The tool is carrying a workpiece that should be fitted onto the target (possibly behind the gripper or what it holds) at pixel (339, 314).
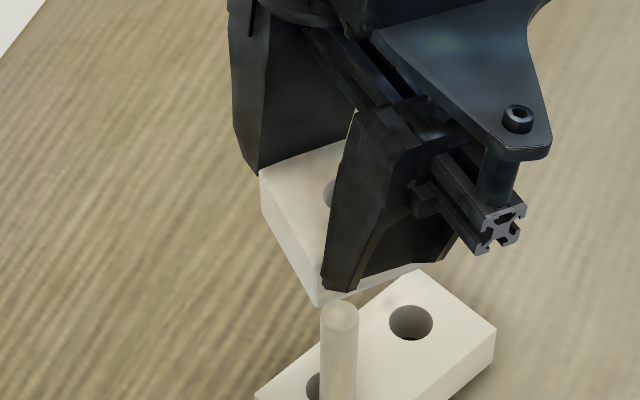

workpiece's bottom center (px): [348, 237]
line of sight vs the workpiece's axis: 38.8°
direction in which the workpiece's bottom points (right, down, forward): [0.03, 0.64, 0.77]
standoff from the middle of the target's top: 0.0323 m
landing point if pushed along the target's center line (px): [345, 324]

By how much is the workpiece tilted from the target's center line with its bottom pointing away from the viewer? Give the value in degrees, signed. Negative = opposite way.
+0.5

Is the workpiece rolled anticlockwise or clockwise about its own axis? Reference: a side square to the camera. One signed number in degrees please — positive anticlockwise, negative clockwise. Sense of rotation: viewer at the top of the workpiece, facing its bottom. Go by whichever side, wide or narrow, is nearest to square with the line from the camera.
+24.0

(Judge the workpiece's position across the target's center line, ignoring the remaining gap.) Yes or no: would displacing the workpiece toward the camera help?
No

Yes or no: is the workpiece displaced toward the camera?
Yes
